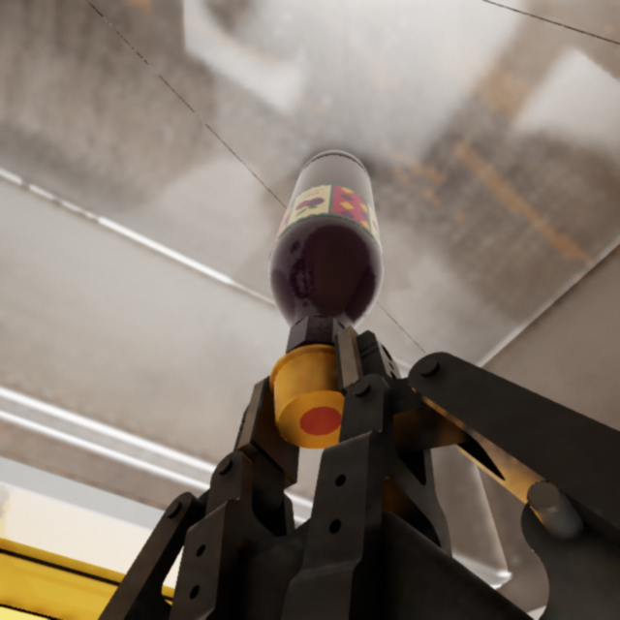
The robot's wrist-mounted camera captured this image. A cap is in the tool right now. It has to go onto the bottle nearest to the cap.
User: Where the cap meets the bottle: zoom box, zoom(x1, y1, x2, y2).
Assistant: zoom(270, 320, 390, 440)
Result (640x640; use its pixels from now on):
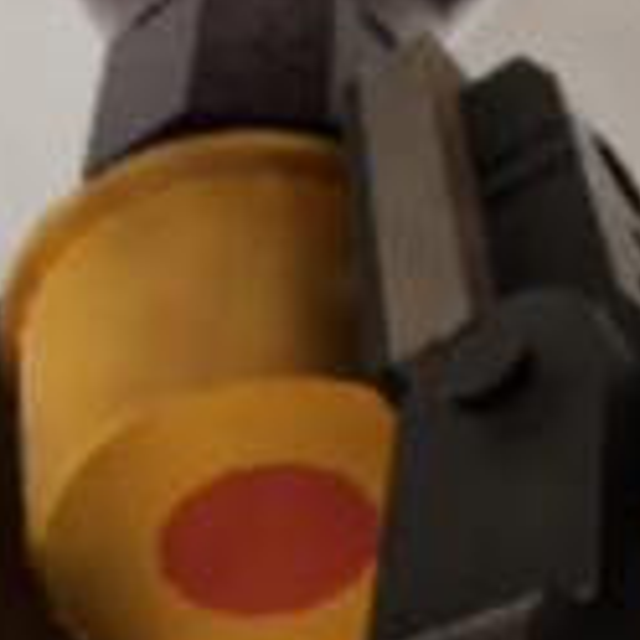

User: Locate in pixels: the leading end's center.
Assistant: (233, 317)

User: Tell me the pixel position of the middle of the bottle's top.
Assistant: (246, 245)

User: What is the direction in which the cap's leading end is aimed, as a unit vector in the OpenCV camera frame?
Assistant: [-0.10, -0.55, 0.83]

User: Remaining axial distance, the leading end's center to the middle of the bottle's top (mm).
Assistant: 7.1 mm

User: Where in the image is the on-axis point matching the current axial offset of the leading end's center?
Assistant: (239, 315)

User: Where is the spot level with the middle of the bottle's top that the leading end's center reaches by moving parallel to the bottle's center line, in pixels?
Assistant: (241, 247)

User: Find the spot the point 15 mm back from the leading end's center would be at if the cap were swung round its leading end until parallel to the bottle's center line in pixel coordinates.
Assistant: (216, 485)

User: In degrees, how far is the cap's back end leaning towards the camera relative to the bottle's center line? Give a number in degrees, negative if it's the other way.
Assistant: 2

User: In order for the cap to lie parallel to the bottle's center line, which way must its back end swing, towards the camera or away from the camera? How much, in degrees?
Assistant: Away, 2°

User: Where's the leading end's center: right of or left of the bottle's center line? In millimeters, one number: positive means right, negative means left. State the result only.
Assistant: -0.4

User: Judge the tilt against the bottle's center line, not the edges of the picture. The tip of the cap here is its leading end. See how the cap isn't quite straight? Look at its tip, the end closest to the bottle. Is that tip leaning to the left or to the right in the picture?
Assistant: Left
